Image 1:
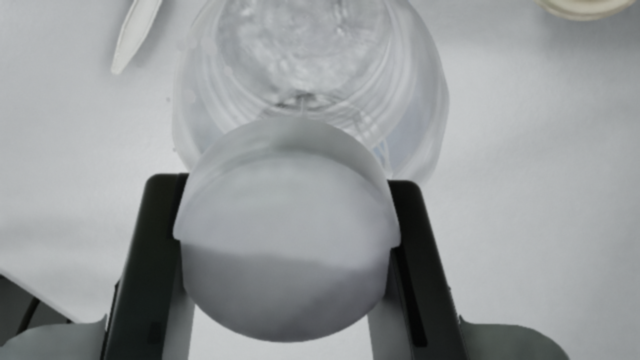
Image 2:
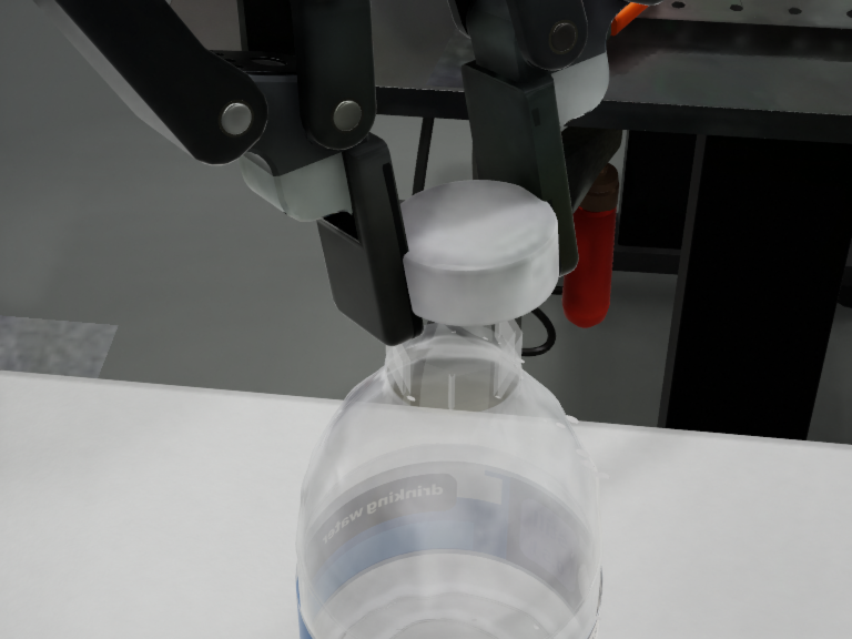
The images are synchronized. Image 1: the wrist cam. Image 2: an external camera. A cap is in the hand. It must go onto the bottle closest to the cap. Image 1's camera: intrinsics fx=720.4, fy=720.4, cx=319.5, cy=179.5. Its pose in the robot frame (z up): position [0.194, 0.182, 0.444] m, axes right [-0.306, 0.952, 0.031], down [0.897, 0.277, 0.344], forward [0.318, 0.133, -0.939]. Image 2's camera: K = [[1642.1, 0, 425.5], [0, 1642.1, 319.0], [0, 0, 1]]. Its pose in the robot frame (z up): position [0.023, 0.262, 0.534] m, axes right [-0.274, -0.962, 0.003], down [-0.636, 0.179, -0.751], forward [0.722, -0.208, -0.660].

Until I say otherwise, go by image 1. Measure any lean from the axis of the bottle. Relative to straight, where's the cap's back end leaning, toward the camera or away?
It's leaning away from the camera.
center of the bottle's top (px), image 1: [316, 185]
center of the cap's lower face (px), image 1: [287, 209]
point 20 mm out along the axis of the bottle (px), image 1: [320, 239]
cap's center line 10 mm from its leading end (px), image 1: [287, 247]
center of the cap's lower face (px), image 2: [474, 279]
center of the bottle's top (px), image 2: [453, 330]
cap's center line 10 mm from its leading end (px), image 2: [471, 231]
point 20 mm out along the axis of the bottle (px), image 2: [454, 243]
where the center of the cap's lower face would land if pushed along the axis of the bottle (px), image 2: [473, 321]
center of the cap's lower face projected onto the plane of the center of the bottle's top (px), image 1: [288, 185]

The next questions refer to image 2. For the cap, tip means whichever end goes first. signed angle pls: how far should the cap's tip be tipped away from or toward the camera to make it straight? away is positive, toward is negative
+5.5°
